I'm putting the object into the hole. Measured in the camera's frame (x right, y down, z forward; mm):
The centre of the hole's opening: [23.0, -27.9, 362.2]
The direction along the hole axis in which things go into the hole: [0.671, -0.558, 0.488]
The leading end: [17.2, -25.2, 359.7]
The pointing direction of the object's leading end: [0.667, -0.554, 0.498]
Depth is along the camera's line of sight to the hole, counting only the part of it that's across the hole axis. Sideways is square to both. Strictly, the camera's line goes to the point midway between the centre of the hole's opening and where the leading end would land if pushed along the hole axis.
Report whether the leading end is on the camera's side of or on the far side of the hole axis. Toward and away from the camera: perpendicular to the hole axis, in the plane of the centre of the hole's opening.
far side
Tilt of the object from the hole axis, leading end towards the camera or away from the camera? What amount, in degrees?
0.7° away
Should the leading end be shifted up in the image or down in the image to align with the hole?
down
